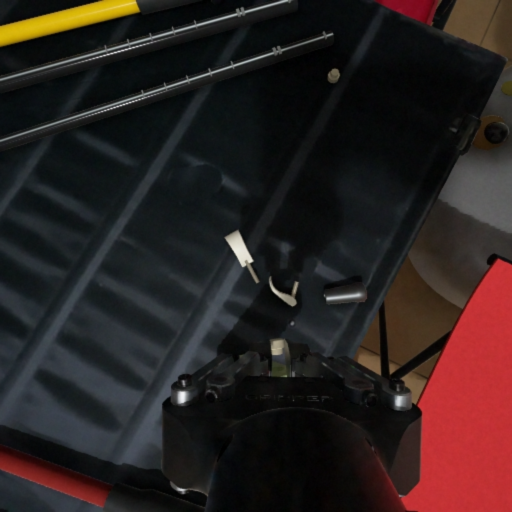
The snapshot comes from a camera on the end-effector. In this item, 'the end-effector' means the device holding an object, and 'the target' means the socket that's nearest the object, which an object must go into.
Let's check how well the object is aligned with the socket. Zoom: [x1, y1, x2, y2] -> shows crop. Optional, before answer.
[220, 310, 320, 410]
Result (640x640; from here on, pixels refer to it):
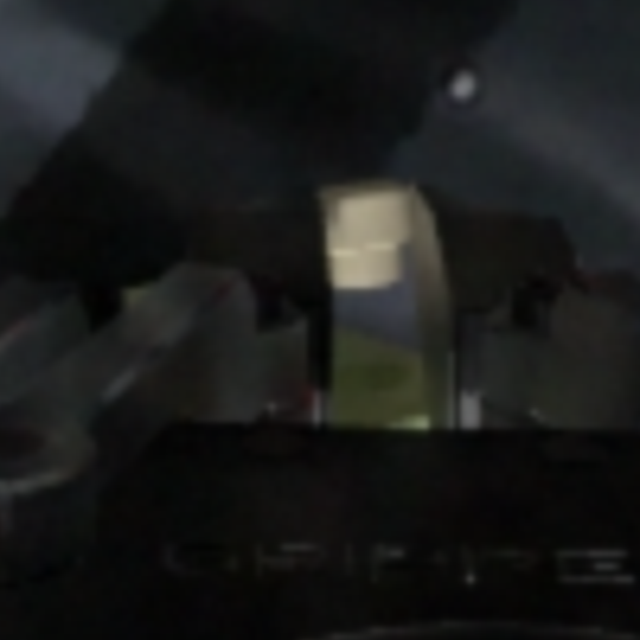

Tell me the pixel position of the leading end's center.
(367, 281)

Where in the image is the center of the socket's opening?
(356, 379)

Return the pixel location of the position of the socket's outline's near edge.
(358, 394)

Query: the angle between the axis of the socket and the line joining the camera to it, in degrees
76.7

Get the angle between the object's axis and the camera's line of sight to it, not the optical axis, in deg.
80.8

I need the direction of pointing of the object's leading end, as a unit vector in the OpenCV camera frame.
[0.11, 0.98, -0.15]

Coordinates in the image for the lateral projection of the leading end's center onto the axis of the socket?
(343, 270)

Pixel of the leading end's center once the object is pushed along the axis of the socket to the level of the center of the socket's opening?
(382, 394)

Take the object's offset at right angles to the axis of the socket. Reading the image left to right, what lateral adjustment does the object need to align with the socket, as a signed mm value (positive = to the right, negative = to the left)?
-3 mm

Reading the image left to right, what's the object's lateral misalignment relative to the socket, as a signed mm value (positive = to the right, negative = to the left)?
+3 mm

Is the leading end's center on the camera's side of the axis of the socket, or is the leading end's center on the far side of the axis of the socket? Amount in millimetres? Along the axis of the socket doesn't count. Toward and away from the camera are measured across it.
Unclear from this view: somewhere between 12 mm to the camera's side and 1 mm to the far side. A closer look or another angle would help.

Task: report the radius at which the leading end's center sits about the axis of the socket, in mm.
9
